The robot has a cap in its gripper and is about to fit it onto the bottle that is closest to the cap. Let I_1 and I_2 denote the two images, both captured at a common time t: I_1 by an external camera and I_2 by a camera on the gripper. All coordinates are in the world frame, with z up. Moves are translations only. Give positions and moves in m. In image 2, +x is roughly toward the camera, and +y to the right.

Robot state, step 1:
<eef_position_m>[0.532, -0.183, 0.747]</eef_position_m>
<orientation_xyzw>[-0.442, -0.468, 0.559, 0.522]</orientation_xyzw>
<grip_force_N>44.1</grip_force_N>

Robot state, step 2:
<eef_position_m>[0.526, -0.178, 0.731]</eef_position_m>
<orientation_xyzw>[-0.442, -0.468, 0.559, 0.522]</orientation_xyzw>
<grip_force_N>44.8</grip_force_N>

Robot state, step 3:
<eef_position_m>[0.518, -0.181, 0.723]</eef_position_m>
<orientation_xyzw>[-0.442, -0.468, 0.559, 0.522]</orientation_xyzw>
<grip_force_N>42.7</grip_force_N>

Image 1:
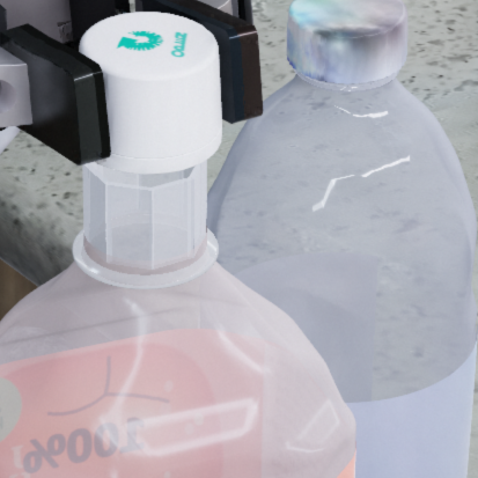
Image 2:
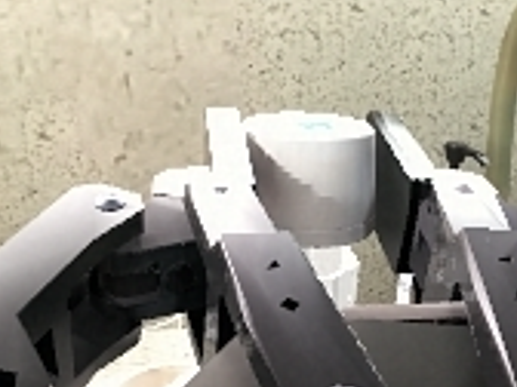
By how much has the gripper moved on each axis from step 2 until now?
[-0.008, -0.003, -0.008]
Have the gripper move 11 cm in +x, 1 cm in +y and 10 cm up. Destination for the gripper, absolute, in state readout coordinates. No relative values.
[0.628, -0.171, 0.823]
